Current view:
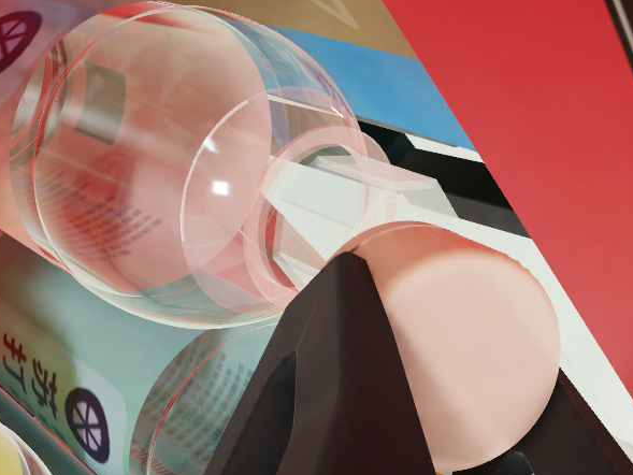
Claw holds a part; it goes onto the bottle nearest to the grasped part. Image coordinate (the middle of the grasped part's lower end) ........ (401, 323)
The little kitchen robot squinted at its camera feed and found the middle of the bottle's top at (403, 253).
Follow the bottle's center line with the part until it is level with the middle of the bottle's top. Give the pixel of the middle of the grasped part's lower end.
(364, 305)
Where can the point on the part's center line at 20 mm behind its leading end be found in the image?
(463, 364)
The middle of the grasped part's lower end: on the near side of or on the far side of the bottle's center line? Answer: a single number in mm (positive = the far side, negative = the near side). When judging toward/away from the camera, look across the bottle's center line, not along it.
-3.3
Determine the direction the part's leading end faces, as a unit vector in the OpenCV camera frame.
[-0.36, -0.17, 0.92]
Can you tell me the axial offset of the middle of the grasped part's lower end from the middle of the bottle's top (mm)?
8.0 mm
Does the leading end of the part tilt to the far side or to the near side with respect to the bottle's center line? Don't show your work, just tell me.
Far side
